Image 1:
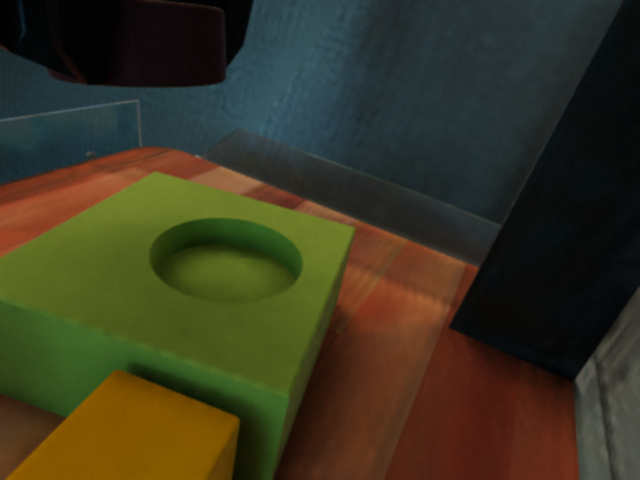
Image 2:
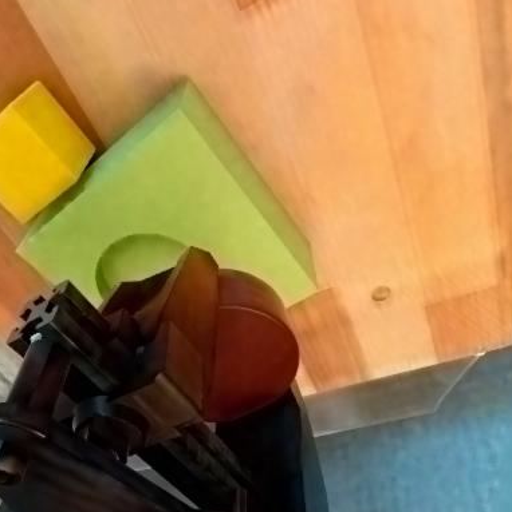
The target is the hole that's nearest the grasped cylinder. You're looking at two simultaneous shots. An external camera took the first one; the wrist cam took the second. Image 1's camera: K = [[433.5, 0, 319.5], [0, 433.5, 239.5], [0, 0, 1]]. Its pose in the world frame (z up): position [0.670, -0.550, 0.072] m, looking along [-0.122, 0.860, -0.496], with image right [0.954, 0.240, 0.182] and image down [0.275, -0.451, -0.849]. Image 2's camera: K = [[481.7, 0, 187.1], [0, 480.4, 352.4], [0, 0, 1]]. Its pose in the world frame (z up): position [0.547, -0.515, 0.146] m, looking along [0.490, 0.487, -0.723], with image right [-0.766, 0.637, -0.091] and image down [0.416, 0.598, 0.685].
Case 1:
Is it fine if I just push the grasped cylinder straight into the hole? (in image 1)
Not yet. Swing the grasped cylinder's rear end 6 deg to the right and 6 deg toward the viewer, pivoting on its leading end. Shift the grasped cylinder 23.3 mm to the right and 16.3 mm toward the viewer. Then guide it straight in.
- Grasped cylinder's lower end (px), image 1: [142, 77]
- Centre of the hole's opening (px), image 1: [229, 254]
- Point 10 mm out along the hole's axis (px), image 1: [232, 223]
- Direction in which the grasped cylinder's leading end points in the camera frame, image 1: [-0.06, 0.90, 0.43]
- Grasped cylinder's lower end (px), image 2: [213, 330]
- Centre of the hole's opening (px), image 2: [152, 284]
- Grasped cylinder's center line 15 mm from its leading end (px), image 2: [219, 366]
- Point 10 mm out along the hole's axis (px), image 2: [148, 301]
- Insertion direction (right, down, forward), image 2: [0.09, -0.68, 0.72]
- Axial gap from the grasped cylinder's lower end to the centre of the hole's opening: 41.3 mm
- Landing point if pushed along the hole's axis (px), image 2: [220, 251]
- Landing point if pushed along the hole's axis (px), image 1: [145, 222]
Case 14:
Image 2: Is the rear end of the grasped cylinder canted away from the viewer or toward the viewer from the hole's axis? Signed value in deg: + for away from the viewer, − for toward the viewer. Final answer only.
-4
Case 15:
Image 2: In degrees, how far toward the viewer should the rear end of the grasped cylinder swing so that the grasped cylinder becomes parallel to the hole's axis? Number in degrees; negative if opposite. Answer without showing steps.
-4
